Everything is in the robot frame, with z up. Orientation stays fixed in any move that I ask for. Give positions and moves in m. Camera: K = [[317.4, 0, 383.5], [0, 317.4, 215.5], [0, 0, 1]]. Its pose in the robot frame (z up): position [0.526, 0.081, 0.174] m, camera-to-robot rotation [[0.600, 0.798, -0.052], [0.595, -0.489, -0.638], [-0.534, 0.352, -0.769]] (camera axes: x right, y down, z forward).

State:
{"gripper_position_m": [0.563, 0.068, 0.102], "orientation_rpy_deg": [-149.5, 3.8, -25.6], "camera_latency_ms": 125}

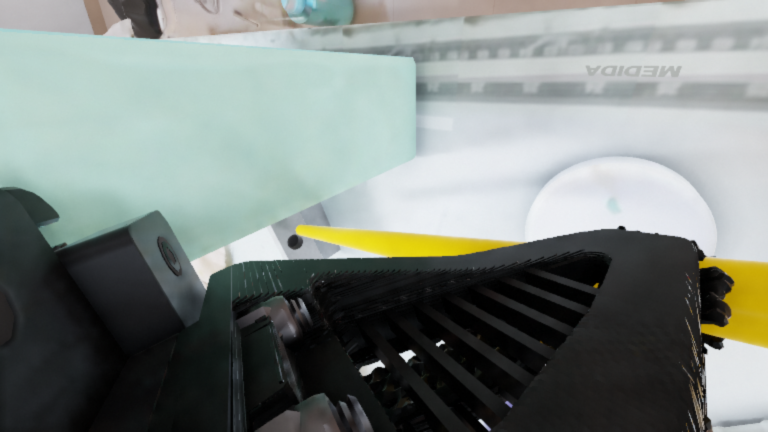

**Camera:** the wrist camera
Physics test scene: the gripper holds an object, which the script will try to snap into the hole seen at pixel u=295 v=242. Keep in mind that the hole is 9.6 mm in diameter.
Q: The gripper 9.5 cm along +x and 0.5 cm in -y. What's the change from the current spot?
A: [0.095, -0.005, 0.000]

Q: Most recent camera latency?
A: 125 ms
